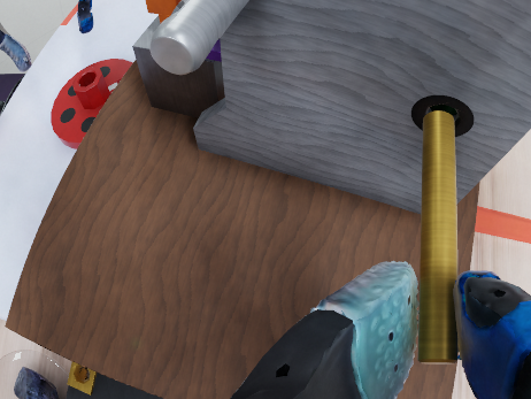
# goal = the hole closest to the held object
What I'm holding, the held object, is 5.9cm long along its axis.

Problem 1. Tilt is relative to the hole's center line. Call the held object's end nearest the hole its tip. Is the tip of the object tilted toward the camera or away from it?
toward
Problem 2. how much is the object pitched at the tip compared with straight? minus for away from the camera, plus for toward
+2°
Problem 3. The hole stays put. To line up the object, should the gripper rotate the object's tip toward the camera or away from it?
Rotate the tip 2° away from the camera.
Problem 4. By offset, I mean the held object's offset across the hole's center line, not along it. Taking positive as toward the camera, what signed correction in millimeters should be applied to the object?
-8 mm
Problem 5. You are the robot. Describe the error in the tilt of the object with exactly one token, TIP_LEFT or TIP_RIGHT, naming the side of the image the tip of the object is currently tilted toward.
TIP_LEFT
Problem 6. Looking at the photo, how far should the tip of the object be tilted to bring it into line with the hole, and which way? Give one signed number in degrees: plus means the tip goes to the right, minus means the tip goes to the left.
10°
